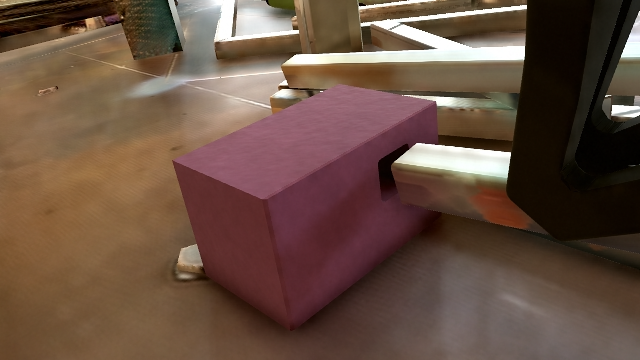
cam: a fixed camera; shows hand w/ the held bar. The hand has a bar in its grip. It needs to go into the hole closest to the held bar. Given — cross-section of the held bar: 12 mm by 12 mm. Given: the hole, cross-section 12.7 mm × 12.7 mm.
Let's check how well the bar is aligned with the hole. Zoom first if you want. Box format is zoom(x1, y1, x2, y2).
zoom(330, 70, 540, 280)
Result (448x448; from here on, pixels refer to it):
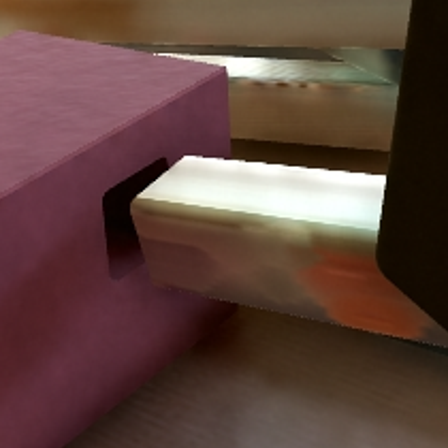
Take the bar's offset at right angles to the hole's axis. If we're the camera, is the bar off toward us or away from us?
toward us
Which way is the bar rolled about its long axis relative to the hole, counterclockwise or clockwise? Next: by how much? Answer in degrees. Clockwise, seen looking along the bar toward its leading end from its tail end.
7.2 degrees counterclockwise
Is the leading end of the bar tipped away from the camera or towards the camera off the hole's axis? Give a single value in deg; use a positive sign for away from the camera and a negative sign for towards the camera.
+4.7
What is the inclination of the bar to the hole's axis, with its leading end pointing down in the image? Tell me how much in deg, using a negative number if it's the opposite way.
+6.0
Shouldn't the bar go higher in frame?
No
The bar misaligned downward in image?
No
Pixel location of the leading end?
(171, 221)
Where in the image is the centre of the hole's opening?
(139, 219)
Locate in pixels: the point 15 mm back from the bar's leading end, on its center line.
(279, 237)
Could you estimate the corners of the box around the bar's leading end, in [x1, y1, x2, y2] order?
[127, 152, 212, 290]
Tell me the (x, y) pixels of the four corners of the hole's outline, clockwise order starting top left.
(101, 194), (167, 153), (173, 242), (110, 285)
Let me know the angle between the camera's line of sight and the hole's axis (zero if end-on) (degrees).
54.5
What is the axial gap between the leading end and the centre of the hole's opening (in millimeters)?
6.4
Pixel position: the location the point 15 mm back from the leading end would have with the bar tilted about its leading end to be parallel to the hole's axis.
(281, 253)
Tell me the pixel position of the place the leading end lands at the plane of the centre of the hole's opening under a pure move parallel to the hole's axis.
(130, 208)
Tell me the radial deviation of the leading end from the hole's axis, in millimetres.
2.6
